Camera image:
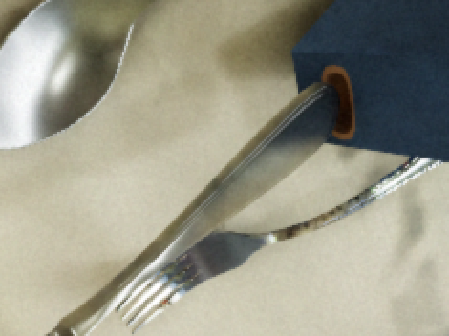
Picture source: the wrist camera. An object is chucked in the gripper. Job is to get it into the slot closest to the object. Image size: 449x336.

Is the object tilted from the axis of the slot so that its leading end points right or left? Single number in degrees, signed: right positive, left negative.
7
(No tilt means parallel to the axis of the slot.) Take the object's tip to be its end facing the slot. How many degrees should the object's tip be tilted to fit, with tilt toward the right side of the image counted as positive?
-7°
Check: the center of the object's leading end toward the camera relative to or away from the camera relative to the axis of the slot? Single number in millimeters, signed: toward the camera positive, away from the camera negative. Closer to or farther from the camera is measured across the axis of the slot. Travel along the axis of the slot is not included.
5
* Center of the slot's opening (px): (338, 104)
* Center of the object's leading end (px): (334, 99)
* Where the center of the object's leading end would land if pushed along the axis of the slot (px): (341, 91)
